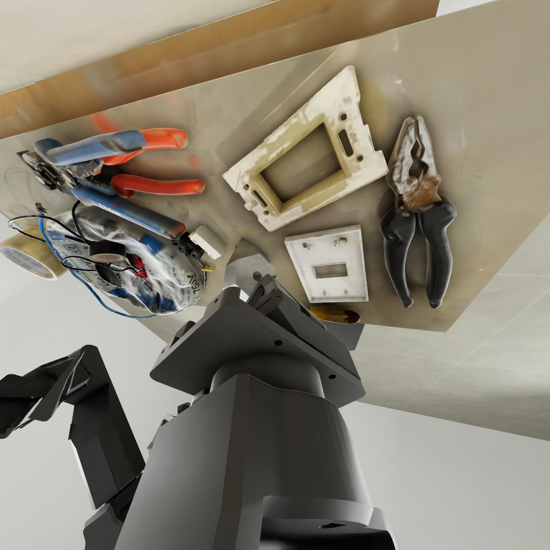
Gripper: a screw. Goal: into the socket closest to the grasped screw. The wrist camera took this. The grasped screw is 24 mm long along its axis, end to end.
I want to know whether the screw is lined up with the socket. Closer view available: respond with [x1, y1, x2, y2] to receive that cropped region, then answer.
[220, 220, 320, 320]
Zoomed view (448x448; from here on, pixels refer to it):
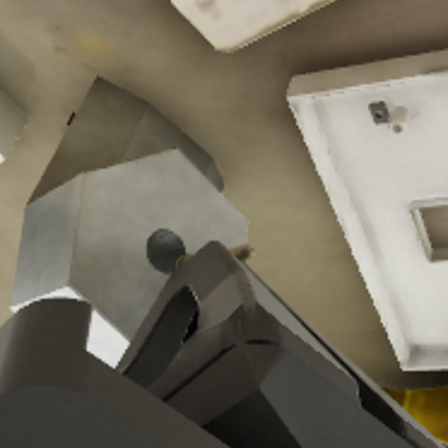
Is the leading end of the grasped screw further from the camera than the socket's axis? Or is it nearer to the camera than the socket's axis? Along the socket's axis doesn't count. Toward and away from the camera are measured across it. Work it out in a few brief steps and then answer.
Leading end at [185, 269], socket at [166, 251]
Gap along the axis ≈ 9.4 mm
Pushed straight in, it lands at [164, 276]
Its miss has a component of 10.4 px nearer to the camera
Scale that way ≈ 3.67 px/mm
Offset = 10.4 / 3.67 = 2.8 mm
So: Nearer
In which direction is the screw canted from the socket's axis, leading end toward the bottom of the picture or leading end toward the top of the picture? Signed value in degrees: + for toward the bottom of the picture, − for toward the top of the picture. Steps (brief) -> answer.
Leading end at [185, 269]
20 mm back along its center line: [238, 253]
If it were straight, that would be at [237, 252]
The difference has a component of 1.5 px toward the bottom of the picture
At about 4.9 px/mm, that's 1.5 / 4.9 = 0.3 mm
Its back end leans asin(0.3 / 20) = 1° that way, so its leading end points toward the top of the picture
So: -1
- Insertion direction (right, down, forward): [-0.58, 0.19, 0.79]
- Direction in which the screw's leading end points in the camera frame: [-0.59, 0.18, 0.79]
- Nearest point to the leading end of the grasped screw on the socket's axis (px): [187, 243]
